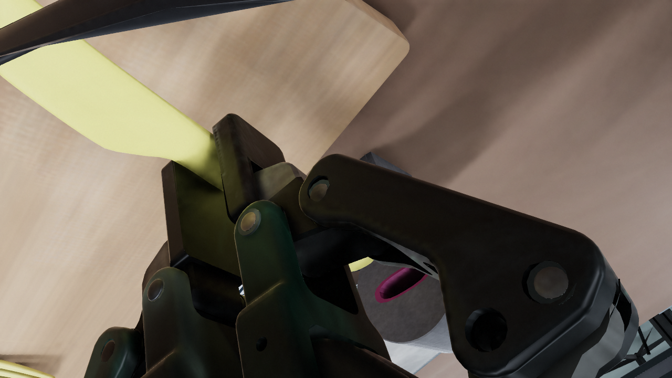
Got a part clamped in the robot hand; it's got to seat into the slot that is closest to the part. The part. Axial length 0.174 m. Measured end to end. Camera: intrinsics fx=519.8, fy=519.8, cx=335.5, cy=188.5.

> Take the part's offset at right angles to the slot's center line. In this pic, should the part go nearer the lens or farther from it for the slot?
Nearer
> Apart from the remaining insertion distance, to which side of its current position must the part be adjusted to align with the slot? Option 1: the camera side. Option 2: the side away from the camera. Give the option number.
1
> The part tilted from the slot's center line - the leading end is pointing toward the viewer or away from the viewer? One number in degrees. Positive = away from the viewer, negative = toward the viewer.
5.6
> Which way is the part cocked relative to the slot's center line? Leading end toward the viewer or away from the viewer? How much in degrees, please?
away, 5.6 deg
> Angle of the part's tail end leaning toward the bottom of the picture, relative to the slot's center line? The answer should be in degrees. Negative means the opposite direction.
-9.8
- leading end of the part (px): x=364, y=264
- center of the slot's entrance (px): x=402, y=280
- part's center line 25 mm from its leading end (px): x=329, y=240
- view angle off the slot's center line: 38.1 deg
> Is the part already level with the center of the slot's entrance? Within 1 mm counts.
no
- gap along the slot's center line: 22 mm
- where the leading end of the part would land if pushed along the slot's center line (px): x=397, y=276
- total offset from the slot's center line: 4 mm
